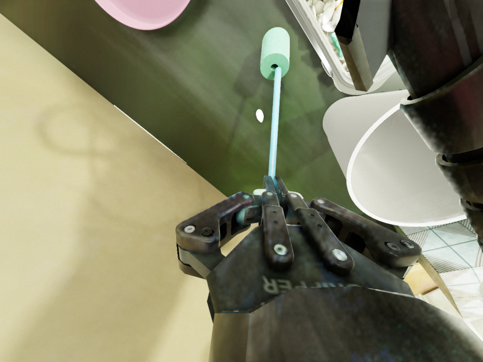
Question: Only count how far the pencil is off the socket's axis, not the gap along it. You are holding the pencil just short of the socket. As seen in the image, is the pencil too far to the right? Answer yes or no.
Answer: Yes
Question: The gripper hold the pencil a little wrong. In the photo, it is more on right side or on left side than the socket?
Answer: Right side
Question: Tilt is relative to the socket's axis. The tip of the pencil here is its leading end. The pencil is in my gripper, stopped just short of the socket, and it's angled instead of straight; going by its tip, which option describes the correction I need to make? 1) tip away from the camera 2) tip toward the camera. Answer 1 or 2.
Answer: 1
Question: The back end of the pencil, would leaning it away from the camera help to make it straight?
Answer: No
